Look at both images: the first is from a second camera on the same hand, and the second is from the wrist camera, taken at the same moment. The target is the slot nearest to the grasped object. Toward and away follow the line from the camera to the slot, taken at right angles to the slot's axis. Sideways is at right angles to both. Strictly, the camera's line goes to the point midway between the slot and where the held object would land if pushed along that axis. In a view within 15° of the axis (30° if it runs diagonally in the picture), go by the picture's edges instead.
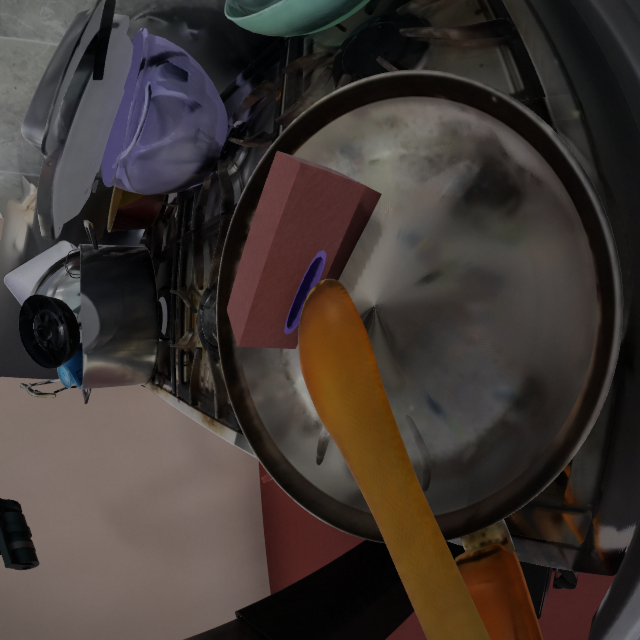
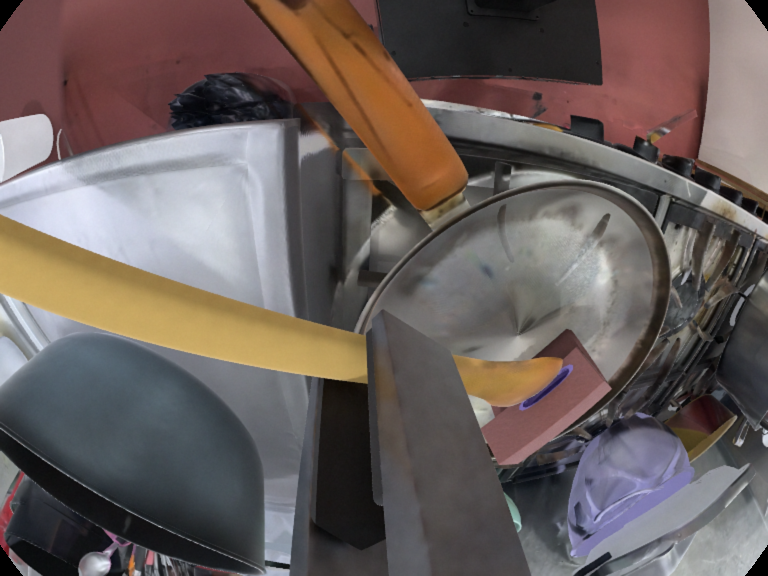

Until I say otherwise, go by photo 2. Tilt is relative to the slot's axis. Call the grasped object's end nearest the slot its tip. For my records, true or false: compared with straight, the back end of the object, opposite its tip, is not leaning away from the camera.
True
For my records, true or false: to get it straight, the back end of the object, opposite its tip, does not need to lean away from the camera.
False
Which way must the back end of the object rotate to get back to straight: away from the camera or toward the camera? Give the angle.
Away from the camera, 8°
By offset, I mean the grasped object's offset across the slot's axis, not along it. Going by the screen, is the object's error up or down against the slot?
The error is up on the screen.
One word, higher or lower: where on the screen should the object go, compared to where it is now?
lower
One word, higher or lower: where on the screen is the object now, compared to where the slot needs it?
higher
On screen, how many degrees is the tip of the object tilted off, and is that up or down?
6°, up
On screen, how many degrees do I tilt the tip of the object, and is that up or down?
6°, down
